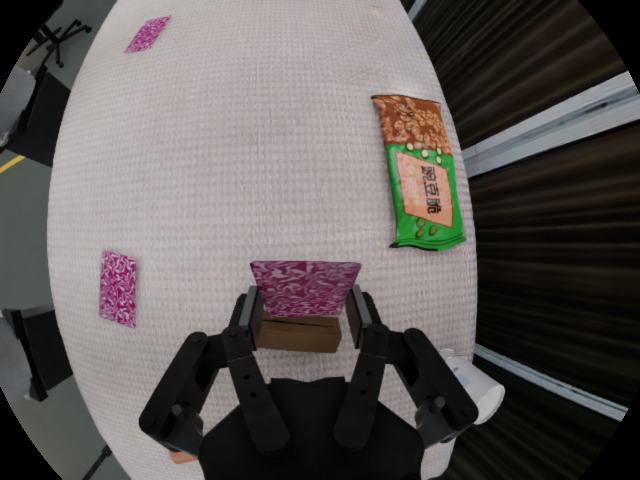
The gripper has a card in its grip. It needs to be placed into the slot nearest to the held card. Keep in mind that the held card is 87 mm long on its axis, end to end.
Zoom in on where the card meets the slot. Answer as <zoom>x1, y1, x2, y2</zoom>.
<zoom>210, 170, 410, 370</zoom>
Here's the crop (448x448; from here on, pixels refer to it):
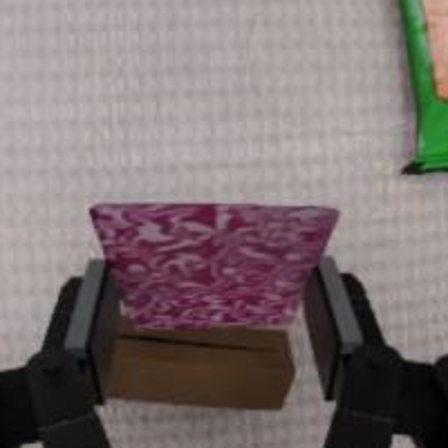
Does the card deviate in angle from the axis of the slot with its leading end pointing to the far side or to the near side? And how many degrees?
29° to the far side
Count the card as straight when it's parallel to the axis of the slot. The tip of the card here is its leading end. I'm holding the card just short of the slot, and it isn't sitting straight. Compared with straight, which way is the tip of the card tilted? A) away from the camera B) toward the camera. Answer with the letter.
A
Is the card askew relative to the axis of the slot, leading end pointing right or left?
Right
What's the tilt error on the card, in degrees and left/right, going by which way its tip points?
5° right
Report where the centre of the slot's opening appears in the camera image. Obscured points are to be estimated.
(185, 342)
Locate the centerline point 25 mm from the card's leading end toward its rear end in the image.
(213, 304)
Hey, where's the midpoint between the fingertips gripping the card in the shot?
(211, 289)
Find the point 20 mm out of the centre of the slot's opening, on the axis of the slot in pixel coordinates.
(192, 303)
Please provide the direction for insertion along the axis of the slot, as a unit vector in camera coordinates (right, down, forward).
[-0.20, 0.88, 0.42]
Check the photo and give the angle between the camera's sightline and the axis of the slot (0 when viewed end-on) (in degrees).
45
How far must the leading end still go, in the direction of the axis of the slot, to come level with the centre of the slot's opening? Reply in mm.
10 mm
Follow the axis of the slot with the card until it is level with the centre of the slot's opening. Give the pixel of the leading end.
(208, 346)
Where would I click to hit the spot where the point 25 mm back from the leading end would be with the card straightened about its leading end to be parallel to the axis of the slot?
(224, 275)
